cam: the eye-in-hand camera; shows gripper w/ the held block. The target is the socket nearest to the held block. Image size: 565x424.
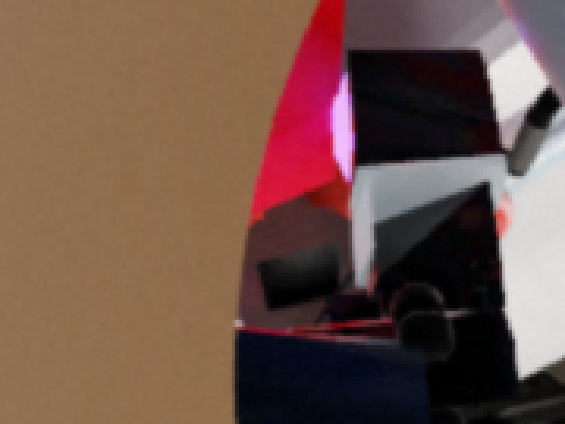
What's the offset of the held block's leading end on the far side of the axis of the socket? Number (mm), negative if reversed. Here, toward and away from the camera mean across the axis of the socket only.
0.4

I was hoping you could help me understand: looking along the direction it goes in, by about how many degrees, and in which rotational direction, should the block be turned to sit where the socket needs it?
12° clockwise

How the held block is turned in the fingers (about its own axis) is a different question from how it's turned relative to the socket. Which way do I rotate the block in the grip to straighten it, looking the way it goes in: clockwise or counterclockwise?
clockwise

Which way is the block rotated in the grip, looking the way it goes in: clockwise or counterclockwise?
counterclockwise

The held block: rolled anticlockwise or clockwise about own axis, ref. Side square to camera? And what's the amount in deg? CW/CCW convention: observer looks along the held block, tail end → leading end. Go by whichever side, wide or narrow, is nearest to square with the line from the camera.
21 degrees anticlockwise

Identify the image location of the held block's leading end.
(277, 176)

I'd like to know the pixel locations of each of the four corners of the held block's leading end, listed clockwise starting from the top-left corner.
(218, 172), (310, 134), (336, 180), (241, 221)

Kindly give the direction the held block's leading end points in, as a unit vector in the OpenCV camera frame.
[0.03, 0.57, 0.82]

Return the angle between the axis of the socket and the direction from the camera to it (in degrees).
21

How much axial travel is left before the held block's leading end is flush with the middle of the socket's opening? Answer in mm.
Hard to tell from this far: about 49 to 75 mm. A closer look would settle it.

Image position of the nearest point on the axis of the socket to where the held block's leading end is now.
(297, 176)

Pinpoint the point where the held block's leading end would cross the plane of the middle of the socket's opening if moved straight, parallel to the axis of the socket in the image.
(289, 276)
